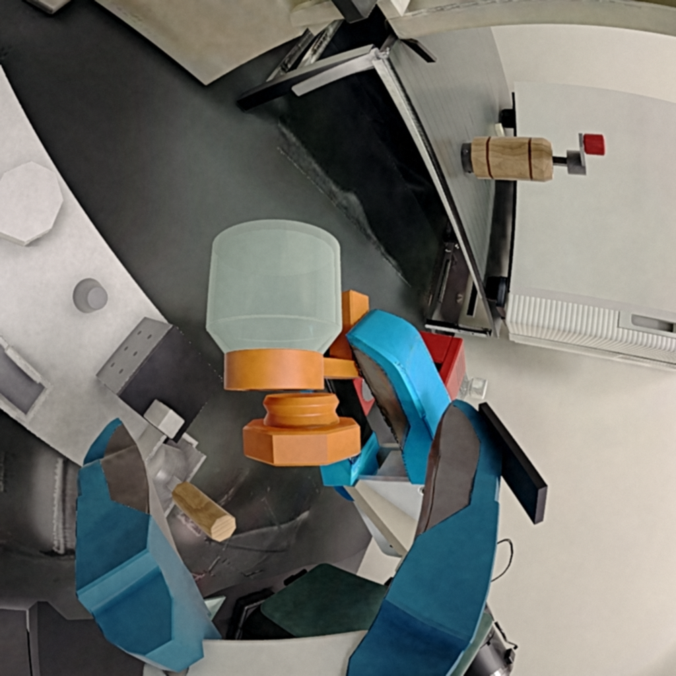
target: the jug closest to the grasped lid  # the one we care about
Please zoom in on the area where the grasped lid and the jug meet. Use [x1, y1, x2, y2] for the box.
[170, 340, 380, 550]
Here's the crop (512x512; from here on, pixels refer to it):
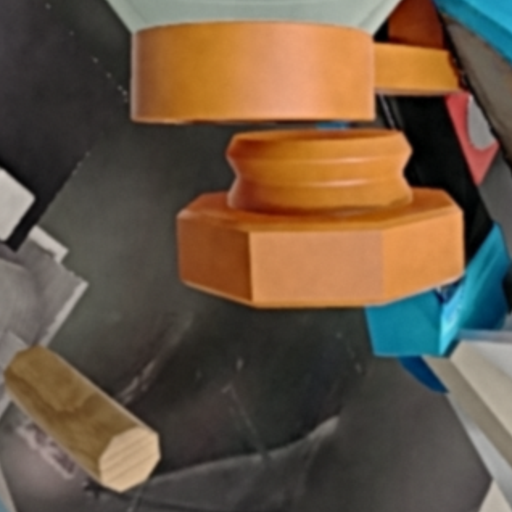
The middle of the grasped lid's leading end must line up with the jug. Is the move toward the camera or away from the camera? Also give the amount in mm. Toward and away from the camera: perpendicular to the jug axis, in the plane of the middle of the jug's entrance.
Hard to tell from this view: probably between 15.0 mm toward and 11.0 mm away. I'd look again from closer, or from another side.
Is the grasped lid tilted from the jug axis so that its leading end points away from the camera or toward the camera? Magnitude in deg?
Toward, 4.0 degrees
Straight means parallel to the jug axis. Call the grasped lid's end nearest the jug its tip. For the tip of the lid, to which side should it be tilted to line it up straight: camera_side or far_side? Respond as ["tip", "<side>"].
["tip", "far_side"]
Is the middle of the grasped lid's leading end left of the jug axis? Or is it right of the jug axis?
Right
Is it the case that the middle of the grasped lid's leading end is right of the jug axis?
Yes
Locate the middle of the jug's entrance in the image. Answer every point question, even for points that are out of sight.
[252, 121]
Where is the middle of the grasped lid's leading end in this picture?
[318, 134]
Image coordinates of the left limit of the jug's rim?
[158, 121]
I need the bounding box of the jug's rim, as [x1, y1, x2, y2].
[157, 119, 347, 122]
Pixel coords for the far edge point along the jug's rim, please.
[256, 122]
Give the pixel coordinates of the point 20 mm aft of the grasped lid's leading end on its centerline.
[322, 254]
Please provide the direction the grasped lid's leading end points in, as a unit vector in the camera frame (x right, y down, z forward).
[-0.03, -0.99, 0.10]
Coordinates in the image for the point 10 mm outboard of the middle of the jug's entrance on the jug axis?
[253, 181]
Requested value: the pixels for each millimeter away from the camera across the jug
0.3
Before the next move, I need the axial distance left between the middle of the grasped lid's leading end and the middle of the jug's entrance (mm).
2.3 mm
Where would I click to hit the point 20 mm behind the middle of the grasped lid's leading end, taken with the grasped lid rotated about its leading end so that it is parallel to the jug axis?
[321, 256]
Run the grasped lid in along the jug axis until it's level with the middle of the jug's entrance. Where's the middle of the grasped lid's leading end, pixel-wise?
[317, 120]
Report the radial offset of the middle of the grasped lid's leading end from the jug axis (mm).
10.9 mm
